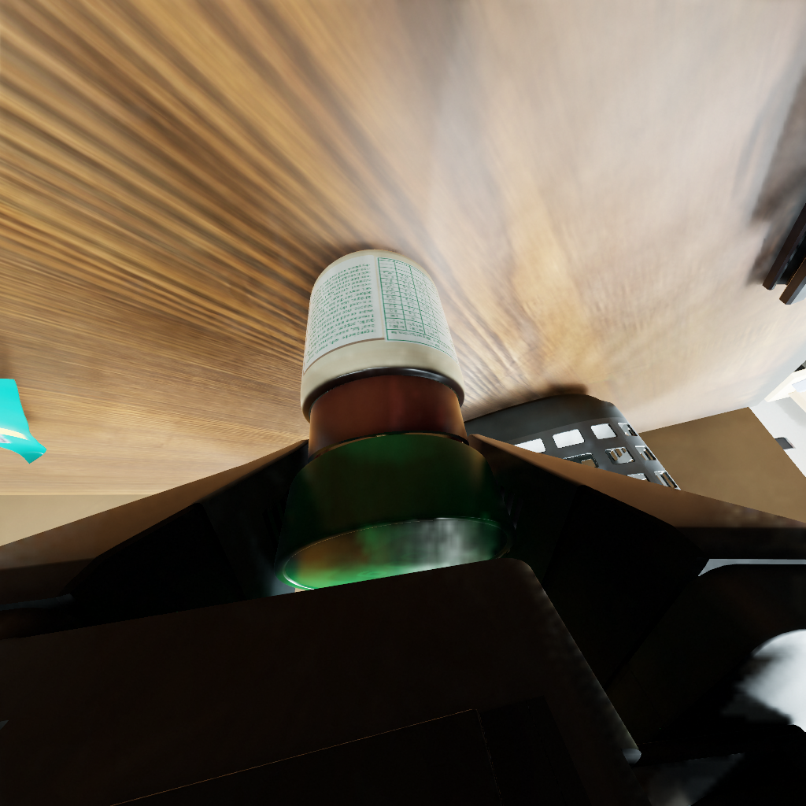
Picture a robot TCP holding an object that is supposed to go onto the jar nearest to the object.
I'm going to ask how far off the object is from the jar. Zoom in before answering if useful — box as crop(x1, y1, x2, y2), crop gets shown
crop(190, 330, 530, 670)
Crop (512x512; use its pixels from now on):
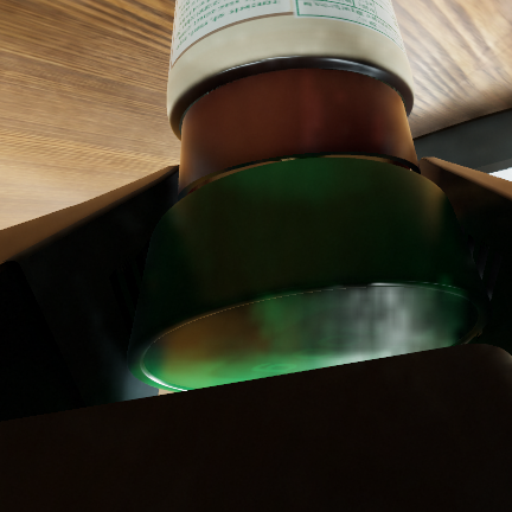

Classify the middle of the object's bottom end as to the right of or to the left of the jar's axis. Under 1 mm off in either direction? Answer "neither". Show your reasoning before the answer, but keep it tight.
Leading end at [308, 251], jar at [303, 195]
Gap along the axis ≈ 13.4 mm
Pushed straight on, it lands at [302, 193]
Its miss has a component of 0.5 px left
Scale that way ≈ 4.03 px/mm
Offset = 0.5 / 4.03 = 0.1 mm
=> neither

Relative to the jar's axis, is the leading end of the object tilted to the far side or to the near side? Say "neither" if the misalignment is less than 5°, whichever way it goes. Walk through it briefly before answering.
If it were straight, the object would be seen about 84° from end-on
It's seen about 64° from end-on
Its back end leans 84 - 64 = 20° to the near side, so its leading end points to the far side
=> Far side
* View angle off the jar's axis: 76°
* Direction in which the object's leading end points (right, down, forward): [-0.12, -0.68, 0.72]
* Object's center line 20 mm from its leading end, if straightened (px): [318, 354]
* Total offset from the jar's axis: 2.5 mm
